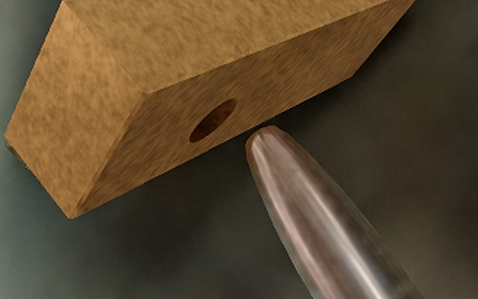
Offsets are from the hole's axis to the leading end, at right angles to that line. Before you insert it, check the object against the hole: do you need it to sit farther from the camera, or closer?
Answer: Farther
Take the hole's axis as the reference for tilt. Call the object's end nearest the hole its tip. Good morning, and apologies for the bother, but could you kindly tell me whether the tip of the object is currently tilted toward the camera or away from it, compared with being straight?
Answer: Away
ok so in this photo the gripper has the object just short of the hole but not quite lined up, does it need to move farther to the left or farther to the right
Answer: farther to the left
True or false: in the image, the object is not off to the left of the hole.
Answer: True
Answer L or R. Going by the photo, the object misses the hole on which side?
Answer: R
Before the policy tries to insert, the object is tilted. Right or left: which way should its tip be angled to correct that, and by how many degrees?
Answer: Left, 10 degrees
